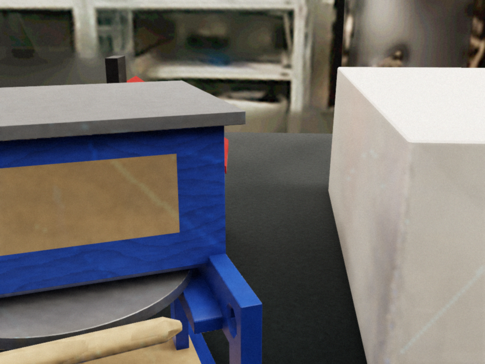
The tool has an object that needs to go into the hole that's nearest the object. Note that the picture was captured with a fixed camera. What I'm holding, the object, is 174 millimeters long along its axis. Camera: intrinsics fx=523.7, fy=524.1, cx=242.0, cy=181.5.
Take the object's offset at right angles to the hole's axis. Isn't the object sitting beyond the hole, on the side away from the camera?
No
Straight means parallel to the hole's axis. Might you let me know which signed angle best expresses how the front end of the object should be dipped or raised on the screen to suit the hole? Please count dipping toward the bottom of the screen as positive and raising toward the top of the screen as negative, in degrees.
+2°
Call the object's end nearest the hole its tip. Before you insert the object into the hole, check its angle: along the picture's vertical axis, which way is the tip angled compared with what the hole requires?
Up
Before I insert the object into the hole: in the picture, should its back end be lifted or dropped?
Lifted
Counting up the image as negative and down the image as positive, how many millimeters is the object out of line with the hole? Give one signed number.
-1.6 mm
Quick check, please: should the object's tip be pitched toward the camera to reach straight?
Yes
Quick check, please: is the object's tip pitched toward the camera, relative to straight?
No
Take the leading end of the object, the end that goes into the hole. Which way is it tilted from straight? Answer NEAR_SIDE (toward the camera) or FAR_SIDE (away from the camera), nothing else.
FAR_SIDE
